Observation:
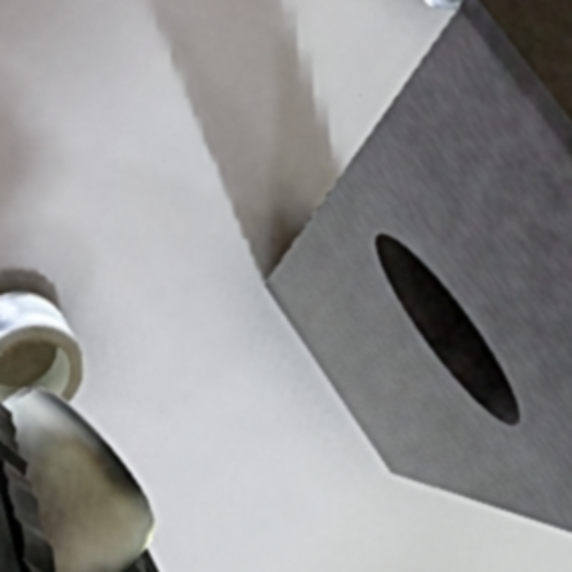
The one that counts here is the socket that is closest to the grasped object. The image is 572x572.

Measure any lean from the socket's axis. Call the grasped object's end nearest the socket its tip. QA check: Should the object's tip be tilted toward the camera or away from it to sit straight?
The tip should be tilted 13° toward the camera.
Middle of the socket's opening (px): (443, 328)
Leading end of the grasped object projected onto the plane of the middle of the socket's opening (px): (394, 252)

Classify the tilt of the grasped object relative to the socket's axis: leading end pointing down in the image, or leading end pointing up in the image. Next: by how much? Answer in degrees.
9 degrees up

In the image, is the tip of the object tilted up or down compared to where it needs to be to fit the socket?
up
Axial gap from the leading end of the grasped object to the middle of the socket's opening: 27 mm
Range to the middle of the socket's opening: 9.2 cm
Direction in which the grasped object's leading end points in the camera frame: [0.73, -0.58, 0.36]
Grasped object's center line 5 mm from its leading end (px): (48, 497)
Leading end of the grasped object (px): (99, 450)
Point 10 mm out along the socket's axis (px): (336, 401)
